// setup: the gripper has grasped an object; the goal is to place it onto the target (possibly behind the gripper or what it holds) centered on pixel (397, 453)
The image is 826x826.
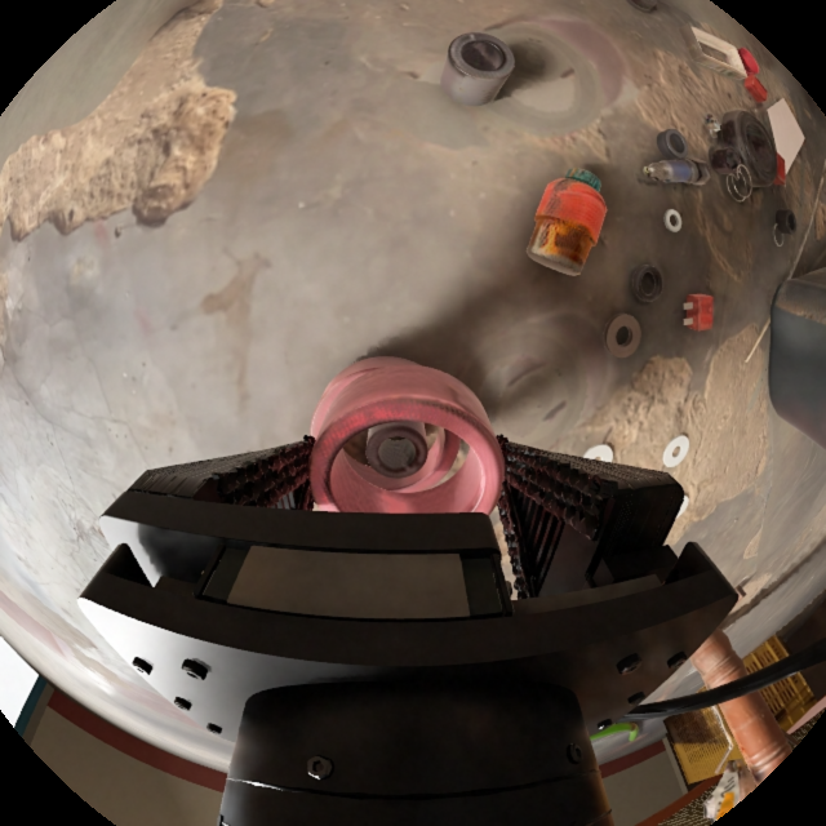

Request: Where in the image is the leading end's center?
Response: [406, 443]
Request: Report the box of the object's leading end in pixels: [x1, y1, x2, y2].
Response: [322, 363, 489, 504]
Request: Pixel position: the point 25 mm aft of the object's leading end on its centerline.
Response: [406, 481]
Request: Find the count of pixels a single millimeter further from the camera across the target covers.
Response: 1.9
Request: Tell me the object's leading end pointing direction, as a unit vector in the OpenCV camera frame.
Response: [-0.02, -0.48, 0.88]
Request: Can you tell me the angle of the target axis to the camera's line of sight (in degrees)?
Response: 30.5°
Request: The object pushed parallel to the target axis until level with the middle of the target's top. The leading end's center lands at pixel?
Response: [405, 434]
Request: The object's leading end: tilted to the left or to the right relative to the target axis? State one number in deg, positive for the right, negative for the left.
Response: 1.4
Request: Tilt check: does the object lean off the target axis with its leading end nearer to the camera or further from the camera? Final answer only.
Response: Nearer
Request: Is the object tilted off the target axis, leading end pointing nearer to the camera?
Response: Yes
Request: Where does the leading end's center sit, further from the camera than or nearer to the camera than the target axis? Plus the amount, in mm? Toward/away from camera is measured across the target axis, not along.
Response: Nearer, 9.7 mm
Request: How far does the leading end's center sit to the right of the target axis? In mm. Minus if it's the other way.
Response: 4.1
